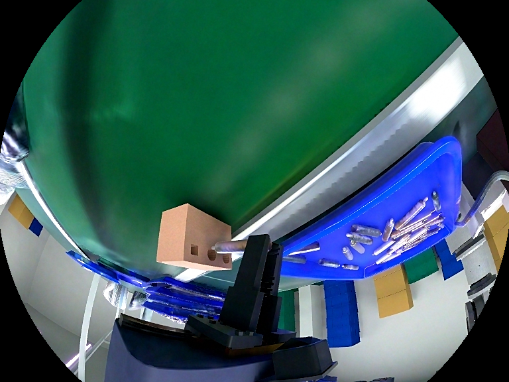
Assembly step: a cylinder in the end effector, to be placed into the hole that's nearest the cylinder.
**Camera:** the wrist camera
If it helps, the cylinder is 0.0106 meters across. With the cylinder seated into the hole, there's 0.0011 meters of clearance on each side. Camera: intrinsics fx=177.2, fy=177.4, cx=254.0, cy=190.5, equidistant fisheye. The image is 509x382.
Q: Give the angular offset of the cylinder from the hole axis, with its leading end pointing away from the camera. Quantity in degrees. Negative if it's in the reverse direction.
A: 15
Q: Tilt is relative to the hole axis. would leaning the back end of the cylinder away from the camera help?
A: yes
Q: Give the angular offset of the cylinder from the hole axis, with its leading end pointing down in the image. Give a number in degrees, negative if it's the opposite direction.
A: -4
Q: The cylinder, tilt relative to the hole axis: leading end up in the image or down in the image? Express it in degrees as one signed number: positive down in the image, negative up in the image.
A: -4
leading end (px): (212, 247)
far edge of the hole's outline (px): (215, 253)
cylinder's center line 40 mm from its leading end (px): (242, 246)
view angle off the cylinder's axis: 37°
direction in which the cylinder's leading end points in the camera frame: [-0.77, 0.25, 0.59]
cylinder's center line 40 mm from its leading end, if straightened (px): (249, 242)
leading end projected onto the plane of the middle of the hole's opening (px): (212, 248)
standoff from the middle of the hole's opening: 0.5 mm
